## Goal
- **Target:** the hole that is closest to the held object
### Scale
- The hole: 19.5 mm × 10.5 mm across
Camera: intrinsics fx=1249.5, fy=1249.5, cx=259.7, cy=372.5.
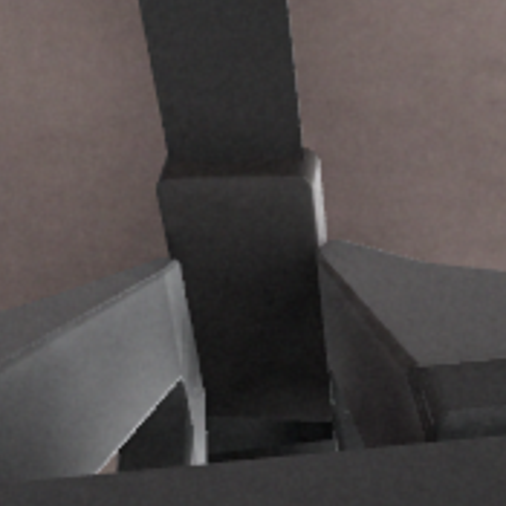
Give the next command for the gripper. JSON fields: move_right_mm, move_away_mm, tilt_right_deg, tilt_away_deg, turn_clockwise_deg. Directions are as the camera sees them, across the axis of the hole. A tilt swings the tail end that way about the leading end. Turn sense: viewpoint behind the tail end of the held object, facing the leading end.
{"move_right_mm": 0.2, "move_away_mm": 0.6, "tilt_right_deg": 1, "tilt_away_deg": 1, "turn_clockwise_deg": -11}
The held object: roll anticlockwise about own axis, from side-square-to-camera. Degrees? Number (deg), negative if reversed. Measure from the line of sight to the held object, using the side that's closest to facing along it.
-13
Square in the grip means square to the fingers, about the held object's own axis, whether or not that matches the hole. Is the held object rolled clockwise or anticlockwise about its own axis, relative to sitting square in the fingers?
clockwise
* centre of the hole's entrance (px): (274, 410)
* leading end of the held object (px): (272, 405)
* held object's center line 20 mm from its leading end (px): (249, 252)
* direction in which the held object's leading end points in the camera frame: [0.11, 0.73, 0.67]
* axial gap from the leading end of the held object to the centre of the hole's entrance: 1 mm
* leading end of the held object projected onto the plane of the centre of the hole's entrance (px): (273, 414)
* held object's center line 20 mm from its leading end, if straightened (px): (252, 249)
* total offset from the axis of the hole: 1 mm
